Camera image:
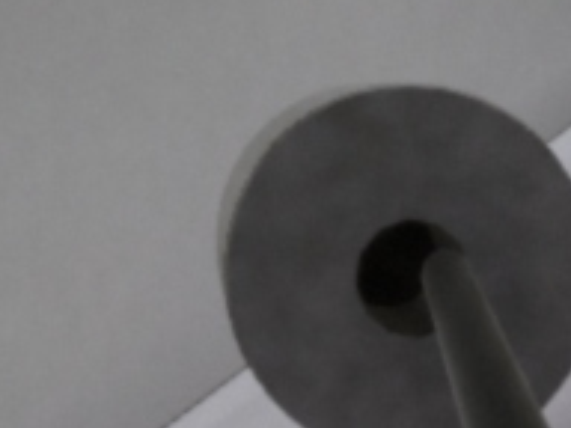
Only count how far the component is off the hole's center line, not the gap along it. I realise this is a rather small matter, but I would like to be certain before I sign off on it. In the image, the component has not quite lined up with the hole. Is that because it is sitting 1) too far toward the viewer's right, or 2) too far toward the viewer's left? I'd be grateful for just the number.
1
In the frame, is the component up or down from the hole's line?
It's up from the line in the frame.
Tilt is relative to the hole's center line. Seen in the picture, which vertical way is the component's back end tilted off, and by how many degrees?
Down, 7°
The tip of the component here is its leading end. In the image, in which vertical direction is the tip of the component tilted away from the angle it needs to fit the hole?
Up
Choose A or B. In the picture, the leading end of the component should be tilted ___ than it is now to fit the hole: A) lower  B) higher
A
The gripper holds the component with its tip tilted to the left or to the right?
The tip is tilted to the right.
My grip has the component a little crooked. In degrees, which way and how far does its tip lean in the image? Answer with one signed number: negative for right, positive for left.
-3°
